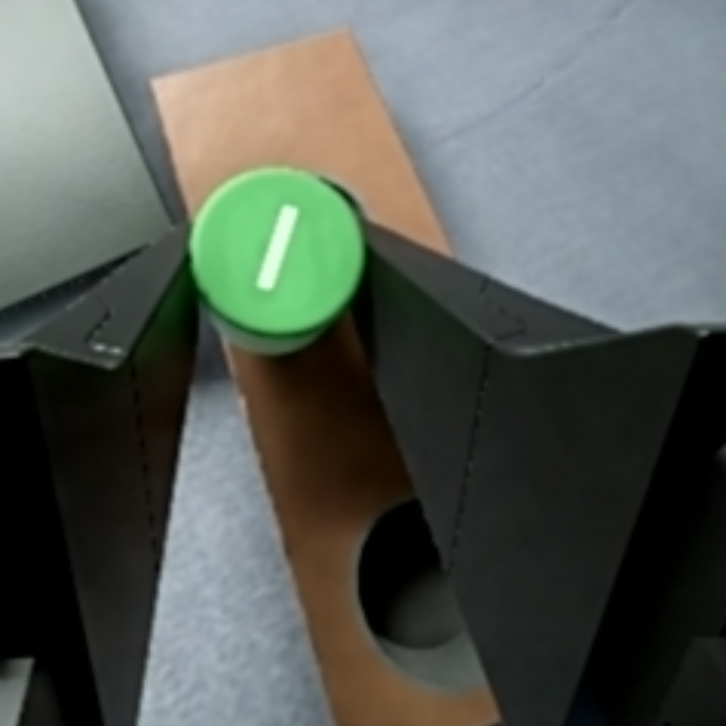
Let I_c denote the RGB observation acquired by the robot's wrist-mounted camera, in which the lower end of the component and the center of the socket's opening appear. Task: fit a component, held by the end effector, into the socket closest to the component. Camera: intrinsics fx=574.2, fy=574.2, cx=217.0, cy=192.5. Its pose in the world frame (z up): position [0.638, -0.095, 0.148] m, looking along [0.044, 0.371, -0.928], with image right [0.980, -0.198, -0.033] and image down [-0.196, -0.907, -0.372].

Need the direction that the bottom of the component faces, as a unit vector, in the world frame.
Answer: [0.00, 0.02, -1.00]
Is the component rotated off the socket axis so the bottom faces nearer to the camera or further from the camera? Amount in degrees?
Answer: further, 1 degree
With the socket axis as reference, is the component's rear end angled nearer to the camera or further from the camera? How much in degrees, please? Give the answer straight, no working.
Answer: nearer, 1 degree
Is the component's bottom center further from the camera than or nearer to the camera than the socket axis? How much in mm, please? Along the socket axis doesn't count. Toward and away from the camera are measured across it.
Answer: nearer, 15.9 mm
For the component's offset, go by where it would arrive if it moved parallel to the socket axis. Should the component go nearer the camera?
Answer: No
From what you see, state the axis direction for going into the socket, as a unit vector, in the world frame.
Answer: [0.00, 0.00, -1.00]
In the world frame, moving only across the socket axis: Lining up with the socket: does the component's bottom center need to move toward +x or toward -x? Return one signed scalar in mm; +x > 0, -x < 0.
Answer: 12.2
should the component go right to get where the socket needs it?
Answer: yes
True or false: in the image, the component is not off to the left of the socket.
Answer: False
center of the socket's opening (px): (307, 234)
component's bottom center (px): (268, 283)
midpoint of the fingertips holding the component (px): (261, 247)
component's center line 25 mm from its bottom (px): (276, 252)
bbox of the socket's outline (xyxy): [244, 176, 371, 297]
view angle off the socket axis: 19 degrees
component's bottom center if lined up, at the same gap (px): (312, 221)
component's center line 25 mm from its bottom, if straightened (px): (276, 250)
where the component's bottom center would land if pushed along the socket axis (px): (266, 293)
